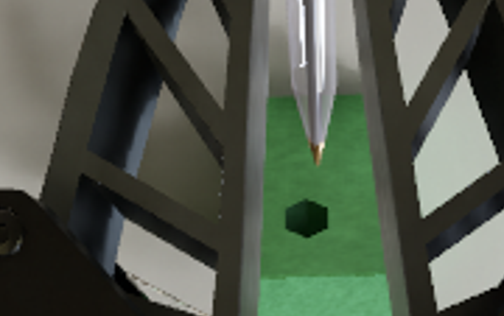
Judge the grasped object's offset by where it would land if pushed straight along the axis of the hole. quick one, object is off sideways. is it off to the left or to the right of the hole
to the right
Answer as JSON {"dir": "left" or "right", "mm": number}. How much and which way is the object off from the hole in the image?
{"dir": "right", "mm": 2.2}
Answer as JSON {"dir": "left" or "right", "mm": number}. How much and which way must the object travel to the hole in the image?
{"dir": "left", "mm": 2.2}
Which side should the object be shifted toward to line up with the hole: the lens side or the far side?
the far side
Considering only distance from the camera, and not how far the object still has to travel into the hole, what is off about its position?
It is too close to the camera
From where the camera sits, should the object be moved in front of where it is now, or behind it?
behind
